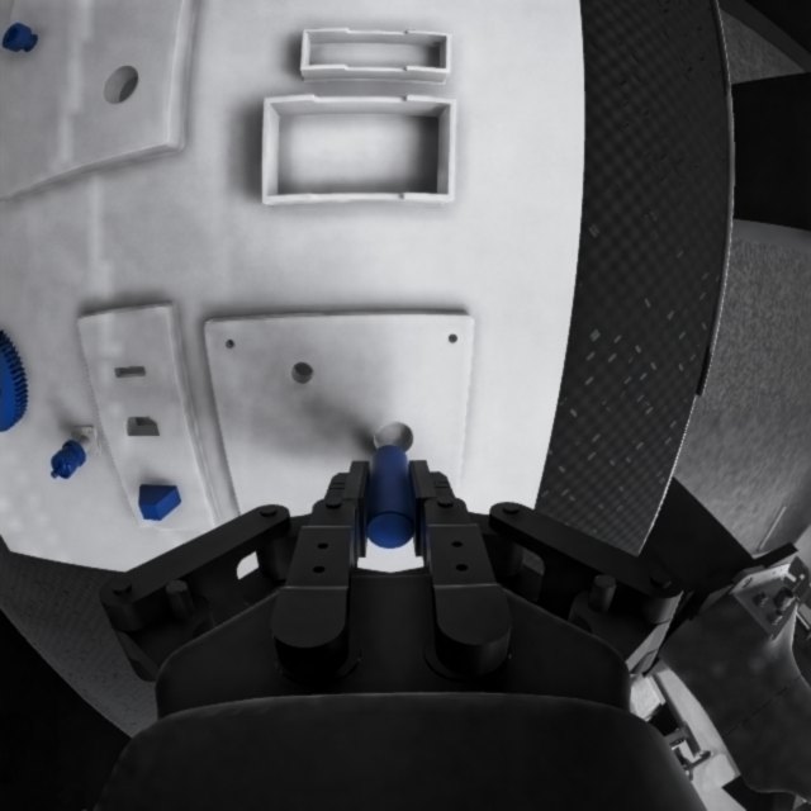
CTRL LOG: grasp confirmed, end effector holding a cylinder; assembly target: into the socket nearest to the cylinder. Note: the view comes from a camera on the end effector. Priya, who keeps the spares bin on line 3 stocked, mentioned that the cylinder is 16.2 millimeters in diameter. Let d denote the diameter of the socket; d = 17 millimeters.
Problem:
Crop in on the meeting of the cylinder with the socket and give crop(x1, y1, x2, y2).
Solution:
crop(330, 410, 500, 580)
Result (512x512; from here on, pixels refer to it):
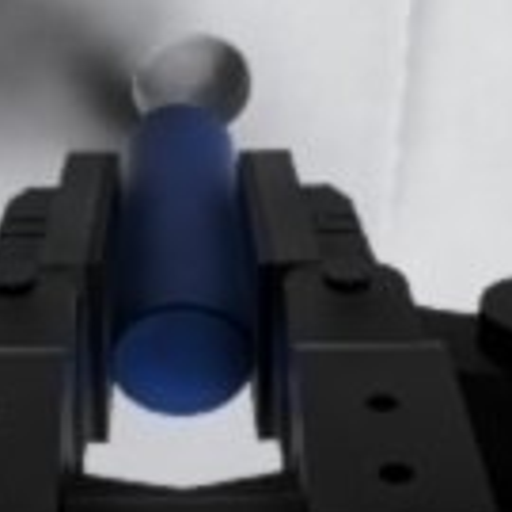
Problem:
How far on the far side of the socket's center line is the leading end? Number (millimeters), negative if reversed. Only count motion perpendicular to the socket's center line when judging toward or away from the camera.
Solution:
6.7
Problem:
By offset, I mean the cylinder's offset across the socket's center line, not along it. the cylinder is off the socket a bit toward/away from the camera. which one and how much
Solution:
away, 6.7 mm
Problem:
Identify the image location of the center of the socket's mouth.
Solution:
(192, 87)
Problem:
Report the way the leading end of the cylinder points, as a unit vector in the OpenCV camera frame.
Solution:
[-0.04, -0.35, 0.93]
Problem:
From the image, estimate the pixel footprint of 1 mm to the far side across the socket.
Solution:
5.9
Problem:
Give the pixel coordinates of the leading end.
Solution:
(179, 152)
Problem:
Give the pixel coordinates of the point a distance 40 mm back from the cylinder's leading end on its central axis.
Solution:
(181, 316)
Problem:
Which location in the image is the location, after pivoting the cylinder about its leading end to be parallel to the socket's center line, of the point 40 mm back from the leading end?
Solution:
(207, 335)
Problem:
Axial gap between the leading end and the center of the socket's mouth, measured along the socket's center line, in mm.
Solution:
6.3 mm
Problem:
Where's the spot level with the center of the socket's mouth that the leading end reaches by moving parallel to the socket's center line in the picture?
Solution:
(175, 129)
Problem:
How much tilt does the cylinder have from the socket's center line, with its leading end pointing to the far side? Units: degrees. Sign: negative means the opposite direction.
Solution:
4.9
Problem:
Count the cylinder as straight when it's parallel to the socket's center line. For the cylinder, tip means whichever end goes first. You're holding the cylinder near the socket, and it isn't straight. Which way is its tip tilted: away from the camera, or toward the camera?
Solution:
away
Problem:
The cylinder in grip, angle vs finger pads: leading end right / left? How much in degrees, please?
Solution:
0.0°
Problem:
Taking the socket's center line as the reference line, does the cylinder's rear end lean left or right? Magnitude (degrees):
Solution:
Left, 3.7°
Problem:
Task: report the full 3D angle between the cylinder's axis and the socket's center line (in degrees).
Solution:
6.1°
